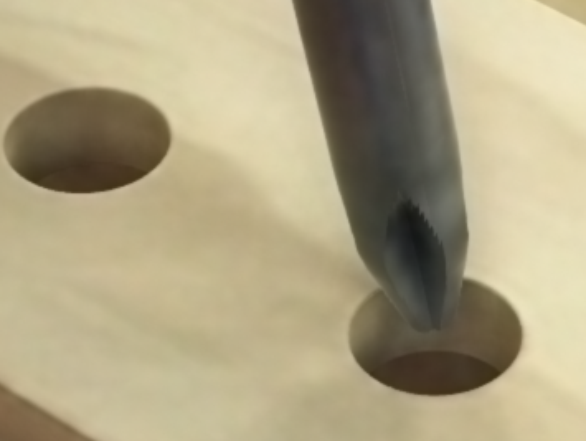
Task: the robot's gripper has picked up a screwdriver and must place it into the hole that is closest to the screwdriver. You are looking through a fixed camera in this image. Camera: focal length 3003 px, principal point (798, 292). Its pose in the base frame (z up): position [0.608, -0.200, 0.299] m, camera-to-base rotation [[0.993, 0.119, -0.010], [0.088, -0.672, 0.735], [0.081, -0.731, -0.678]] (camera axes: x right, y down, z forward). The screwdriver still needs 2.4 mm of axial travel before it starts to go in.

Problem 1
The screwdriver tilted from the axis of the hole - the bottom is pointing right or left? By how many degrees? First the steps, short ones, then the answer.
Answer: Bottom at (431, 317)
30 mm back along its center line: (375, 61)
If it were straight, that would be at (431, 38)
The difference has a component of 55.6 px left
At about 12.94 px/mm, that's 55.6 / 12.94 = 4.3 mm
Its tail end leans asin(4.3 / 30) = 8° that way, so its bottom points right
Answer: 8° right
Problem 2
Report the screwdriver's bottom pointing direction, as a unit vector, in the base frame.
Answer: [0.13, 0.10, -0.99]
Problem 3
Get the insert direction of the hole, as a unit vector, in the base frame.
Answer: [0.00, 0.00, -1.00]
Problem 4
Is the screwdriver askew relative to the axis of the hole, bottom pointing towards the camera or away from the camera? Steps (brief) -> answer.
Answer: If it were straight, the screwdriver would be seen about 46° from end-on
It's seen about 42° from end-on
Its tail end leans 46 - 42 = 4° towards the camera, so its bottom points away from the camera
Answer: away
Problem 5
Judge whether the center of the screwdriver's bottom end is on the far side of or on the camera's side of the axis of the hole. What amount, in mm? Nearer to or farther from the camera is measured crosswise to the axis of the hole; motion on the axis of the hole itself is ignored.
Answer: 0.6 mm to the camera's side
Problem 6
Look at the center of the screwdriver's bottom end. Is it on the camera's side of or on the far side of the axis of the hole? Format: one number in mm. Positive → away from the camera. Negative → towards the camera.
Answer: -0.6
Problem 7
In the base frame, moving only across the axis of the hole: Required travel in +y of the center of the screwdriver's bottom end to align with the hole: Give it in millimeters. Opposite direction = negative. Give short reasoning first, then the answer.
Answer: Move right ≈ 0.3 mm, along [0.98, 0.18, 0.00]
Move away from the camera ≈ 0.6 mm, along [-0.18, 0.98, 0.00]
y: 0.3 × 0.18 + 0.6 × 0.98 = 0.6 mm
Answer: 0.6
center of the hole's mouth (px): (435, 332)
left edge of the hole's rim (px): (348, 333)
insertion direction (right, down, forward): [-0.08, 0.73, 0.68]
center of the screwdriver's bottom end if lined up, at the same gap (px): (435, 312)
